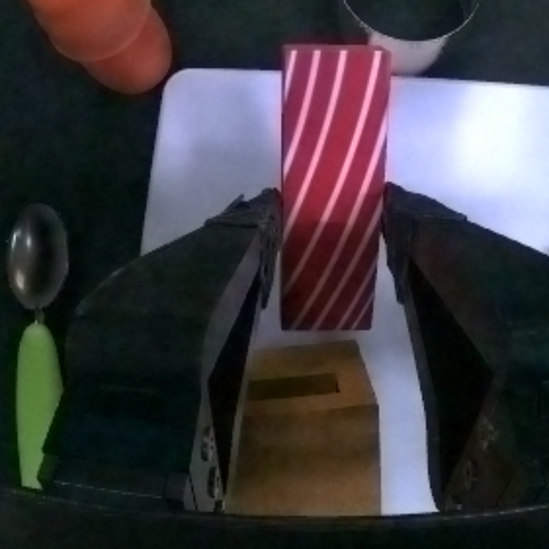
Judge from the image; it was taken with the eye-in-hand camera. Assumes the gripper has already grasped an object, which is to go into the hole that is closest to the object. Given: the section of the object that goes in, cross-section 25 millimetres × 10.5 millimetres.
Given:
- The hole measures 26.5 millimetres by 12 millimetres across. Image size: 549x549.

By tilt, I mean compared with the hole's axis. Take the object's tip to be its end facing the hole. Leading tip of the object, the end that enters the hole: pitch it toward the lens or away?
Toward the lens

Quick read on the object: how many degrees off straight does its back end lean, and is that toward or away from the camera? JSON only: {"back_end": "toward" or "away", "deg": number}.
{"back_end": "toward", "deg": 13.0}

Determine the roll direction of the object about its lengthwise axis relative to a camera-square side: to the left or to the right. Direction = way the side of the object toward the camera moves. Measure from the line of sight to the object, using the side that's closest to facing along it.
Right

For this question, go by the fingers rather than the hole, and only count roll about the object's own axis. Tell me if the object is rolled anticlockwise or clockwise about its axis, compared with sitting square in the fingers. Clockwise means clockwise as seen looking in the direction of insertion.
Anticlockwise

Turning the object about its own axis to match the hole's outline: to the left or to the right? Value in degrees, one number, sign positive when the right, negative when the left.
-1.7

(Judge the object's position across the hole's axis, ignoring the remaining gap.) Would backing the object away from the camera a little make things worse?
Yes

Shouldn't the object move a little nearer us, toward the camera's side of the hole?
Yes

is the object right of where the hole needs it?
yes

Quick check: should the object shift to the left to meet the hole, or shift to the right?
It should shift to the left.

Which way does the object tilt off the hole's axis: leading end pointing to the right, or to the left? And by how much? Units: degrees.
6.3° left

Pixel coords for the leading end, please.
(324, 321)

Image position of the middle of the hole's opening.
(289, 387)

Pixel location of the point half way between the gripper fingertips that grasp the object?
(330, 192)

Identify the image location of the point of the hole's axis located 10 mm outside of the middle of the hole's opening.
(285, 355)

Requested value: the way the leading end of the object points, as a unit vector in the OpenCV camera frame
[0.00, 0.95, 0.32]

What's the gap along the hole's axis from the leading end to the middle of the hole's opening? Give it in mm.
14 mm

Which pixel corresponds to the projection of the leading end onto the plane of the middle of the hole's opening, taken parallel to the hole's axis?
(328, 367)

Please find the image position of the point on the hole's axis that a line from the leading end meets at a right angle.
(284, 340)

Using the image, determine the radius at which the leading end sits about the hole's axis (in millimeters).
15
